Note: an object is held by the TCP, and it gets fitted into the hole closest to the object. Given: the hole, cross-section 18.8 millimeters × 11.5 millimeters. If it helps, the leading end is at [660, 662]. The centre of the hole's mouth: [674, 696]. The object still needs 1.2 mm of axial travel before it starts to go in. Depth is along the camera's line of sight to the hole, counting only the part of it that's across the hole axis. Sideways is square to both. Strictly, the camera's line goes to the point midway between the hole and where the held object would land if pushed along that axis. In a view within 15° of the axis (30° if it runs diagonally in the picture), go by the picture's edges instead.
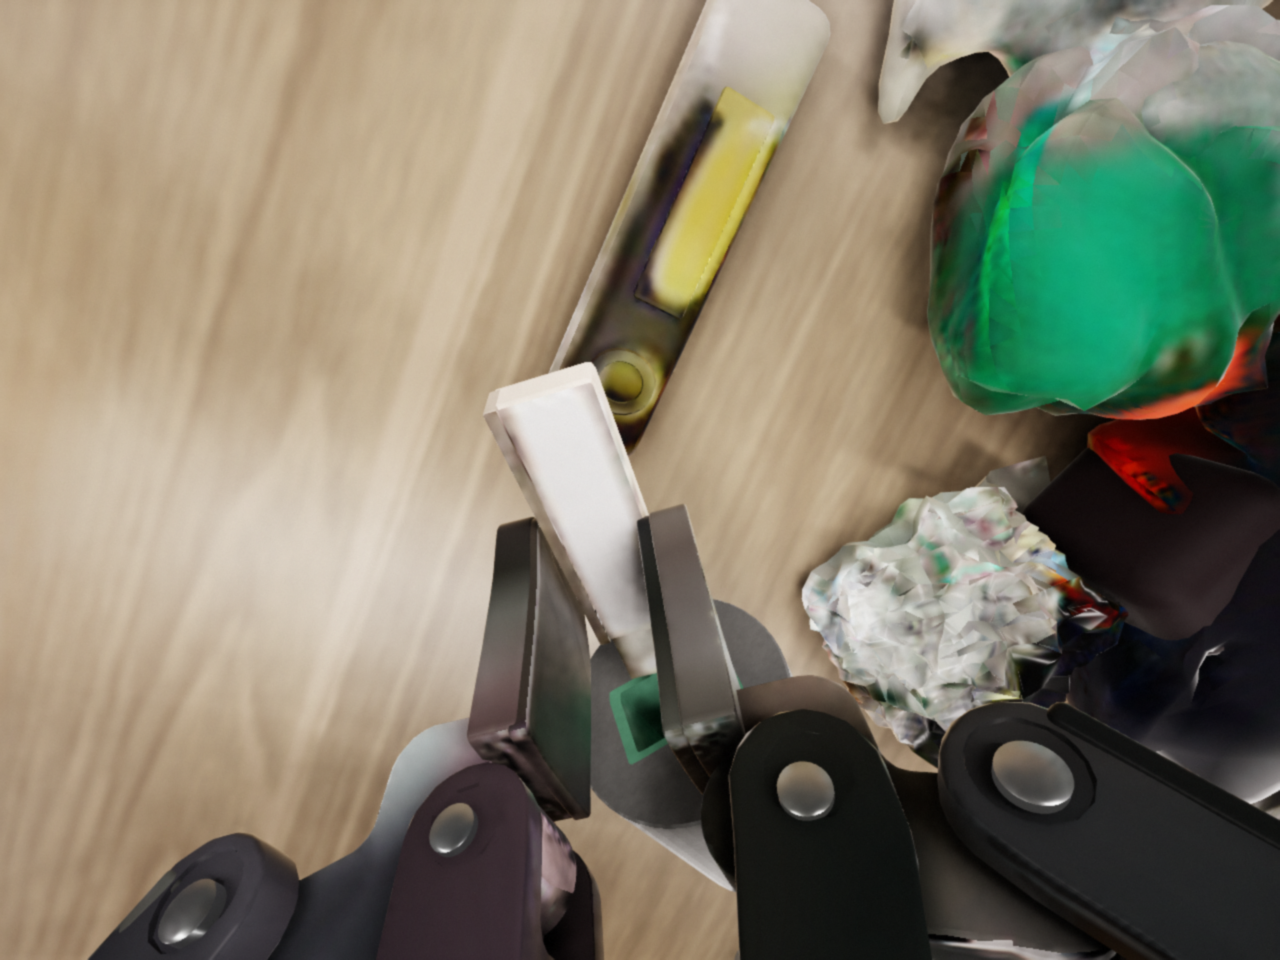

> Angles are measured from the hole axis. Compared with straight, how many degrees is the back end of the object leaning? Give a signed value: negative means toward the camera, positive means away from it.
+5°
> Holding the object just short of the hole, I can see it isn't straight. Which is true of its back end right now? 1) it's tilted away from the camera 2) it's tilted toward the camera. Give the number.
1
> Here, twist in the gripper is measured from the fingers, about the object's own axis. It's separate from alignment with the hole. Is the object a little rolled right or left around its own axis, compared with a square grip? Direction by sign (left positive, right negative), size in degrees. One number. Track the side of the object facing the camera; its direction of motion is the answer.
0
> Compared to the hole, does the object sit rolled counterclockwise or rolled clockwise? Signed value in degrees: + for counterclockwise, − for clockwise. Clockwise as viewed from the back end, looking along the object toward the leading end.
-12
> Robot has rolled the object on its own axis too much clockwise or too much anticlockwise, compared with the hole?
clockwise
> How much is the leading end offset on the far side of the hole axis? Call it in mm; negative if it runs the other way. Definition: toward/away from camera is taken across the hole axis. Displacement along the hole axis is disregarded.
6.3
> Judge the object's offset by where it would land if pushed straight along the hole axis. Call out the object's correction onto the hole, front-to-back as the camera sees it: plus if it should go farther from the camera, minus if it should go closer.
-6.3 mm
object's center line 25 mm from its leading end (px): [619, 567]
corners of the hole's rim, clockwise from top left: [618, 694], [708, 644], [736, 699], [637, 753]
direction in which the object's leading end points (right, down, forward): [0.28, 0.78, 0.57]
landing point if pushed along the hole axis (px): [662, 665]
